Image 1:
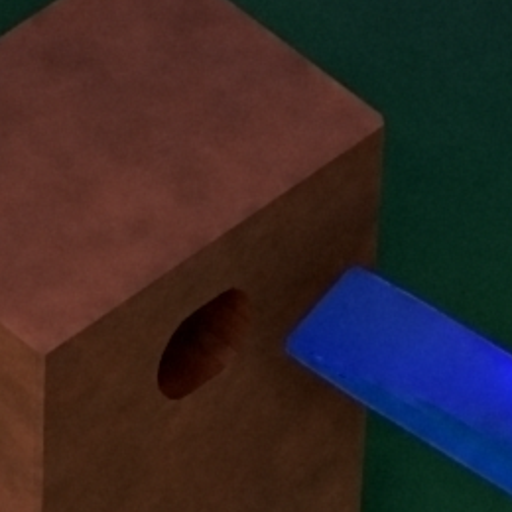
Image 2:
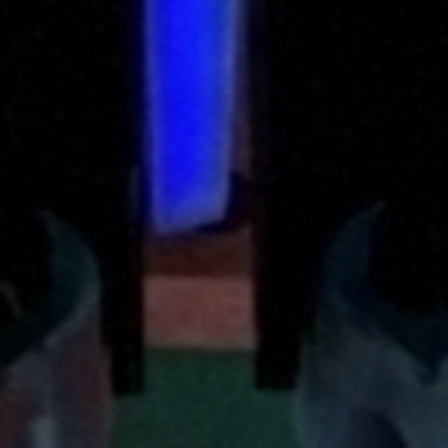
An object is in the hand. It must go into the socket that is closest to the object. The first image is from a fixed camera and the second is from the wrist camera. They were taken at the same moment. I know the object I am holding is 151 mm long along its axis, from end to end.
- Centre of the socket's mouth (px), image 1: (205, 344)
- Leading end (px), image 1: (318, 306)
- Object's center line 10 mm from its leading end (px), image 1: (428, 374)
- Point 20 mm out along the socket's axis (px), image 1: (401, 497)
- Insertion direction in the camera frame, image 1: [-0.70, -0.55, 0.45]
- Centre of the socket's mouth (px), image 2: (217, 201)
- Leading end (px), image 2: (189, 224)
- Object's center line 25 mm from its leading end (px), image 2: (190, 137)
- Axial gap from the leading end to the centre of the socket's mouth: 7 mm
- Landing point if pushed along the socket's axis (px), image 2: (183, 246)
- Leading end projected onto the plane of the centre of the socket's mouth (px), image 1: (250, 254)
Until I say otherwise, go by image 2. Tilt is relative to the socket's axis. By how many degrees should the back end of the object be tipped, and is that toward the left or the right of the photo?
6.1°, toward the right.
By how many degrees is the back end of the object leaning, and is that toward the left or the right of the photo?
6.1°, toward the left.
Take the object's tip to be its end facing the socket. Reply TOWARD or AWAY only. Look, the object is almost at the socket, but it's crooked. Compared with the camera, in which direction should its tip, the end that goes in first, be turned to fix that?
TOWARD
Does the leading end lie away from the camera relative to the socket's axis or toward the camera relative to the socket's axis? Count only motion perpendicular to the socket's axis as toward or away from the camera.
Toward
